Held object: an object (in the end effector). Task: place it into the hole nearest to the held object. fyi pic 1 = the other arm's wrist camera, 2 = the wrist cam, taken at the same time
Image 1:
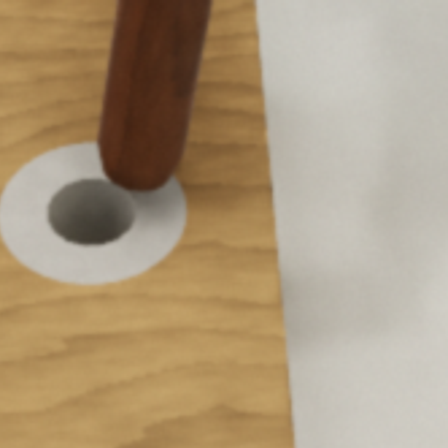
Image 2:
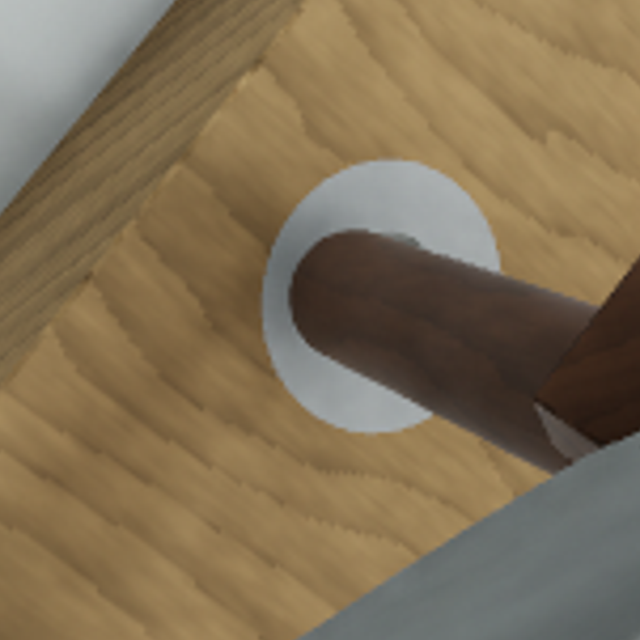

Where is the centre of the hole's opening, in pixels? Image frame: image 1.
[91, 211]

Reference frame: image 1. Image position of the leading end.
[136, 170]

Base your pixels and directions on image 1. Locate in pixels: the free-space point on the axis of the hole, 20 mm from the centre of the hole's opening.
[88, 89]

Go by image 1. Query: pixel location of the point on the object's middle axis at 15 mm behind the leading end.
[153, 67]

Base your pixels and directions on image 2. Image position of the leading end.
[338, 289]

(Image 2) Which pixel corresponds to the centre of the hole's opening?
[385, 296]

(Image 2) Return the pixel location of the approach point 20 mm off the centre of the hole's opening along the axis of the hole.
[506, 325]

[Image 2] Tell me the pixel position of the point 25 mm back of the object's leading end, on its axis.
[437, 331]

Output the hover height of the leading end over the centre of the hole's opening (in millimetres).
3

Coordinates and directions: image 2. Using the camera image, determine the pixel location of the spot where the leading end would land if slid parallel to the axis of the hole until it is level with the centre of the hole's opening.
[319, 284]

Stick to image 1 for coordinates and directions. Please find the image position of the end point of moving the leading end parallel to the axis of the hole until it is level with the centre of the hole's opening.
[136, 191]

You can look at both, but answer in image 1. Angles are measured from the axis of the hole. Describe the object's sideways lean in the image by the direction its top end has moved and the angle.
Right, 8°

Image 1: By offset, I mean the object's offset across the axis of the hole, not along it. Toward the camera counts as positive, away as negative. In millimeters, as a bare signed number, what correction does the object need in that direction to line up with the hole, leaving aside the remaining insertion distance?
3

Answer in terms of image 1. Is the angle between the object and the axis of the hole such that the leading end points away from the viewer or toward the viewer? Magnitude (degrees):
7 degrees toward
